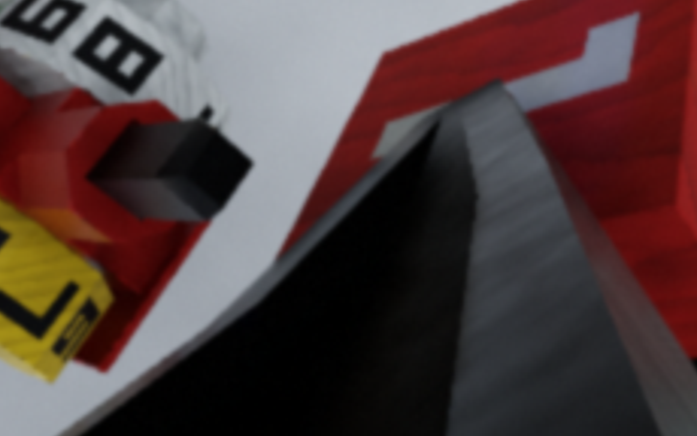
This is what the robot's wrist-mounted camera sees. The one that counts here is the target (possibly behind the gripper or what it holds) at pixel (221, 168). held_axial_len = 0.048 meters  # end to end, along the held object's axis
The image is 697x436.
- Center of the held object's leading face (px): [373, 207]
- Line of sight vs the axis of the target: 28.8°
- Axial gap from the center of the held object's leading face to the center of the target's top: 38 mm
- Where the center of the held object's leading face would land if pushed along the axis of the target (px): [223, 204]
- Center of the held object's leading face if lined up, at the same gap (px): [370, 163]
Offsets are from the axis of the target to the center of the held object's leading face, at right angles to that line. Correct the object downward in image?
No
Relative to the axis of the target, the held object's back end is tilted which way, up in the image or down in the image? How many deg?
11.6° up
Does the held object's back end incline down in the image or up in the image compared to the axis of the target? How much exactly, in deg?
11.6° up
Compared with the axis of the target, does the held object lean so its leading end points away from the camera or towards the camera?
Towards
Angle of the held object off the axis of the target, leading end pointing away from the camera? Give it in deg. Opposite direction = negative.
-10.0
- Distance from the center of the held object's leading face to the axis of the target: 5 mm
